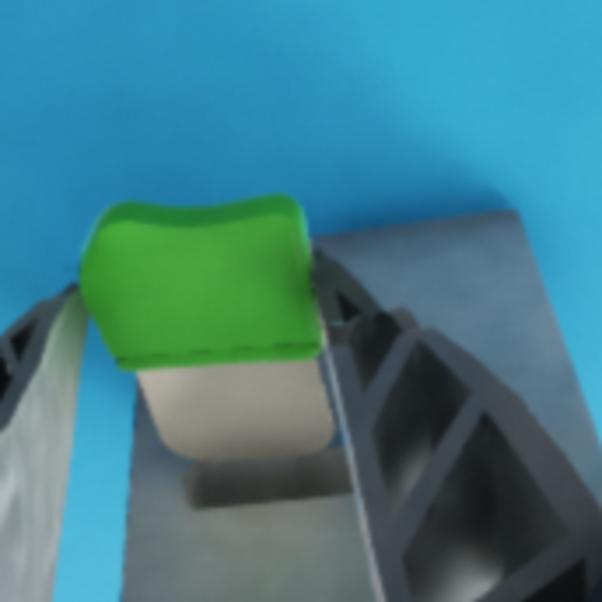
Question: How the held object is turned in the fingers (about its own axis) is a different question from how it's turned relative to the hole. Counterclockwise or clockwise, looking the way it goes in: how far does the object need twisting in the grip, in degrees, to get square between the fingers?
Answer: counterclockwise, 5 degrees
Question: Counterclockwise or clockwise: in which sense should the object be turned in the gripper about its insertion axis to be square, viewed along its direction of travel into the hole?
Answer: Counterclockwise
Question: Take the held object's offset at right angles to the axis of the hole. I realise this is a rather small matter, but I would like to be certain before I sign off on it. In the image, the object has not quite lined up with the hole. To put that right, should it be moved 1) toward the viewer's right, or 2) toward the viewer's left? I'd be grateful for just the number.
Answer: 1
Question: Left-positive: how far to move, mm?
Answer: -4 mm
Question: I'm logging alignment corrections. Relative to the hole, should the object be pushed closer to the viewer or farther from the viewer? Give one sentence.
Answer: It should be pushed closer to the viewer.
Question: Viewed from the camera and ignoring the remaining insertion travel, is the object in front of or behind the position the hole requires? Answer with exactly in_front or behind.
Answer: behind
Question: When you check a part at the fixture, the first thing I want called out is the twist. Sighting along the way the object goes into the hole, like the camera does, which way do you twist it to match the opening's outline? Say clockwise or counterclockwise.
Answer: counterclockwise
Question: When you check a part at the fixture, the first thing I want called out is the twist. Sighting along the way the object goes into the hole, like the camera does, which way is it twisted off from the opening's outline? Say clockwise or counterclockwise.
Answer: clockwise
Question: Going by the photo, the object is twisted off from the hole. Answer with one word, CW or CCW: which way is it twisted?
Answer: CW
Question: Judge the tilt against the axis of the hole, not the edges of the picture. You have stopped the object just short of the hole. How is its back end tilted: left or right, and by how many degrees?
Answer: Left, 2°
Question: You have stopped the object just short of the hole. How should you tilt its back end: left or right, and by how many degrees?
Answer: Right, 2°
